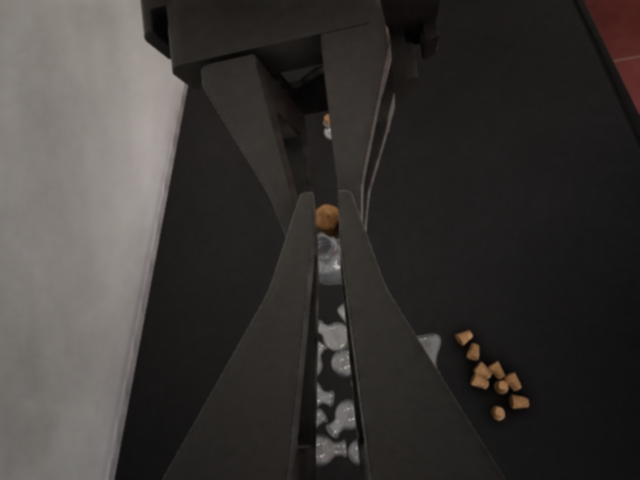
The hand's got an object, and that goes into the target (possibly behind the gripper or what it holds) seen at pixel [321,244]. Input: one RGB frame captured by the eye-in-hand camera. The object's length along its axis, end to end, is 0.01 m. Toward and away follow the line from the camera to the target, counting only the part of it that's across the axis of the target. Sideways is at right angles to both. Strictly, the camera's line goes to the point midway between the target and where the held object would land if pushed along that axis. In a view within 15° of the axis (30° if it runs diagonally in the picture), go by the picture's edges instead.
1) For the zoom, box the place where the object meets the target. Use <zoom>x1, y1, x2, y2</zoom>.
<zoom>290, 180, 400, 290</zoom>
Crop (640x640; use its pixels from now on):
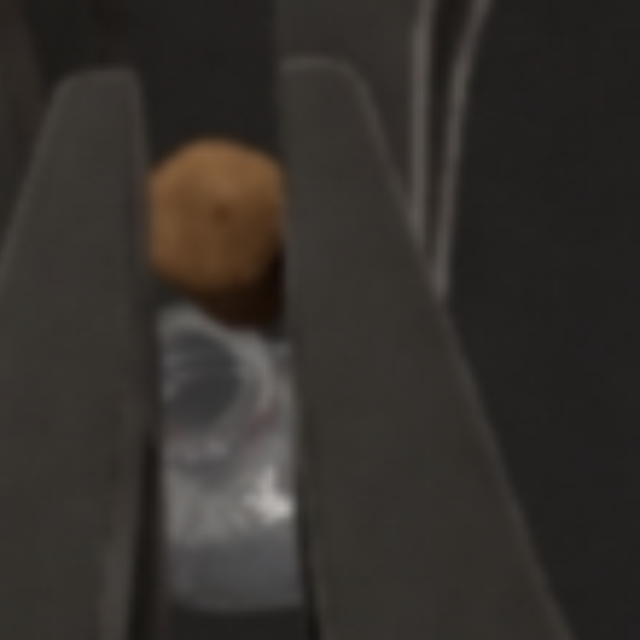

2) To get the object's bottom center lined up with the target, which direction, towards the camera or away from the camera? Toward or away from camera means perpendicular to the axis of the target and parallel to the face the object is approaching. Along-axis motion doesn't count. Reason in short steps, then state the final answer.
Bottom at (251, 286), target at (182, 378)
Gap along the axis ≈ 19.2 mm
Pushed straight in, it lands at (320, 443)
Its miss has a component of 118.9 px towards the camera
Scale that way ≈ 15.12 px/mm
Offset = 118.9 / 15.12 = 7.9 mm
=> away

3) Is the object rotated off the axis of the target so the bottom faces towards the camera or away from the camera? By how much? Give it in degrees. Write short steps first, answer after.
Bottom at (251, 286)
10 mm back along its center line: (209, 212)
If it were straight, that would be at (208, 187)
The difference has a component of 22.1 px towards the camera
At about 17.83 px/mm, that's 22.1 / 17.83 = 1.2 mm
Its upper end leans asin(1.2 / 10) = 7° that way, so its bottom points away from the camera
=> away, 7°

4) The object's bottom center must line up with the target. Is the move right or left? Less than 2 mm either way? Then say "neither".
left
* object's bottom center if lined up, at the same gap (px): (98, 218)
